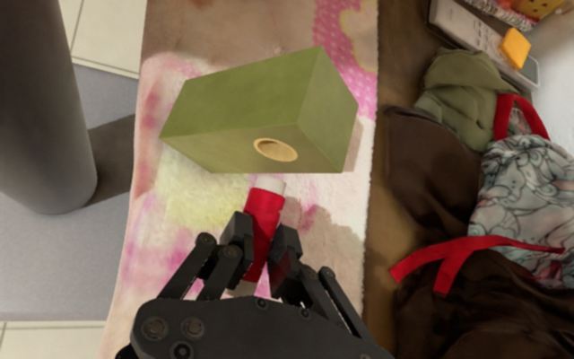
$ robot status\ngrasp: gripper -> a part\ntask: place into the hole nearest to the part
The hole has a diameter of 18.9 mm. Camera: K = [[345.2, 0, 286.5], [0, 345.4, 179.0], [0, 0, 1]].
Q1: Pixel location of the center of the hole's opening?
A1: [275, 150]
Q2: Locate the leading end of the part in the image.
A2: [272, 179]
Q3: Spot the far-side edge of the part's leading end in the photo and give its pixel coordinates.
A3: [271, 181]
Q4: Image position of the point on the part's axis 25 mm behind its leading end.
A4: [257, 227]
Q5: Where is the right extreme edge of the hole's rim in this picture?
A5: [293, 156]
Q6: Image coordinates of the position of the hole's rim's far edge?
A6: [273, 157]
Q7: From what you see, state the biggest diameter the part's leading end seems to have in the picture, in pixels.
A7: 29
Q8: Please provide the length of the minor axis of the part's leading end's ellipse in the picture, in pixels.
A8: 4
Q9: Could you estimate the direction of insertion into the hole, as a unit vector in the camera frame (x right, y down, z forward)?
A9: [0.27, -0.89, 0.35]
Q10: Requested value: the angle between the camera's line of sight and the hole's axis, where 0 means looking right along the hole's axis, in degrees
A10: 65
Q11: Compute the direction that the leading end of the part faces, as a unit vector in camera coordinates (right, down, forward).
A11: [0.29, -0.94, 0.16]
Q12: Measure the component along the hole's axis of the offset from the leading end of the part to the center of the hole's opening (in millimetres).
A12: 13.3
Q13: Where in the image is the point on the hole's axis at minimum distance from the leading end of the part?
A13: [267, 174]
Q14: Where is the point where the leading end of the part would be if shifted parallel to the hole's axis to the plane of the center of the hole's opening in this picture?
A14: [280, 155]
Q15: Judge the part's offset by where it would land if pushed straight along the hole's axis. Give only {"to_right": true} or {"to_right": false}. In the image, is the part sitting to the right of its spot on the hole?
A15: {"to_right": true}
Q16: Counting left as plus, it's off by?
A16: -3.1 mm
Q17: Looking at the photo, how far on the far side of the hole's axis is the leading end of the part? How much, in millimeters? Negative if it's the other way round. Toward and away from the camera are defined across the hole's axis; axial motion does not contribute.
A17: +4.4
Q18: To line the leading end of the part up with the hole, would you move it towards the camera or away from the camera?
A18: Towards
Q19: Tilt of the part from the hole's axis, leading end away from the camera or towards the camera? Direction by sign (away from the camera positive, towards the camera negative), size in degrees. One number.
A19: -11
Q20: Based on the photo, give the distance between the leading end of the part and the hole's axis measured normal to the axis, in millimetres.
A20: 5.4
